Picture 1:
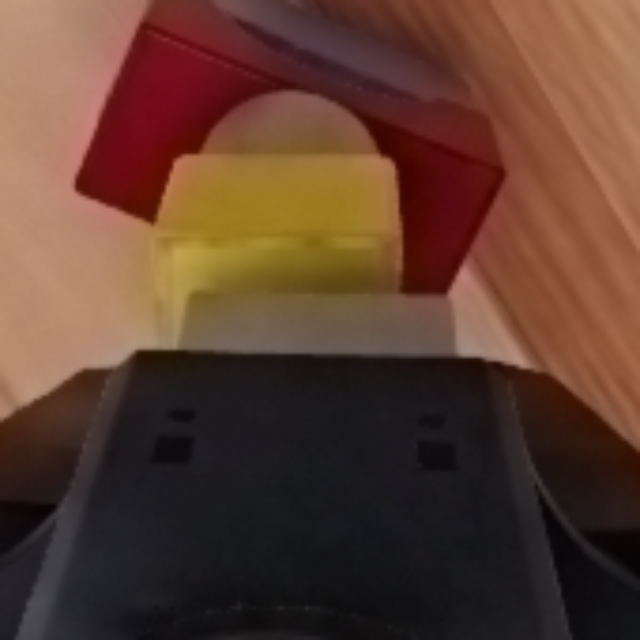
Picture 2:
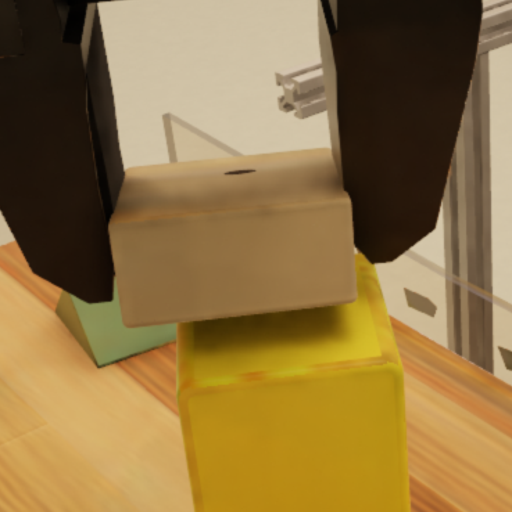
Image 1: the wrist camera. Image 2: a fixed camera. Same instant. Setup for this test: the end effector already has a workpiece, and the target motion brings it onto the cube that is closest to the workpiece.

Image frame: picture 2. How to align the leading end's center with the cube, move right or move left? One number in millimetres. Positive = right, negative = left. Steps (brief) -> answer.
Leading end at [239, 281], cube at [280, 310]
Gap along the axis ≈ 3.4 mm
Pushed straight on, it lands at [242, 302]
Its miss has a component of 37.4 px left
Scale that way ≈ 7.38 px/mm
Offset = 37.4 / 7.38 = 5.1 mm
Answer: +5.1

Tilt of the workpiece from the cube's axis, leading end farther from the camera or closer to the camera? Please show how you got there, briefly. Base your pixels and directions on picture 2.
If it were straight, the workpiece would be seen about 61° from end-on
It's seen about 72° from end-on
Its back end leans 72 - 61 = 11° farther from the camera, so its leading end points closer to the camera
Answer: closer

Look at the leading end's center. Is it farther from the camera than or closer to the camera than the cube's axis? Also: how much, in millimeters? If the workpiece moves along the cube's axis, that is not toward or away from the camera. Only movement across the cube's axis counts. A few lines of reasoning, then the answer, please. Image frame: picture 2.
Picture 2: leading end at [239, 281], cube at [280, 310]
Picture 1: leading end at [317, 394], cube at [274, 355]
Let g be the gap along the axis, d the offset away from picture 2's camera, and s the offset to the right in picture 2
s ≈ -5.1 mm
In picture 2 it looks 4.6 mm out along the axis: 0.86 g + 0.51 d + 0.01 s = 4.6
In picture 1 it looks 4.1 mm out along the axis: 0.44 g + 0.9 d + 0.08 s = 4.1
Solving: g = 3.4 mm, d = 3.3 mm
Answer: 3.3 mm farther

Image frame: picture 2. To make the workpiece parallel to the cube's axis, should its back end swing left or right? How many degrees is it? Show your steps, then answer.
Leading end at [239, 281]
10 mm back along its center line: [231, 210]
If it were straight, that would be at [231, 215]
The difference has a component of 0.1 px left
At about 7.56 px/mm, that's 0.1 / 7.56 = 0.0 mm
Its back end leans asin(0.0 / 10) = 0° that way
Answer: 0°
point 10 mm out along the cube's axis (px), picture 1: [270, 394]
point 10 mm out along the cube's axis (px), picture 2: [273, 245]
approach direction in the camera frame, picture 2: [0.09, 0.87, 0.48]
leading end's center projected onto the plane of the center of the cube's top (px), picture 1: [318, 381]
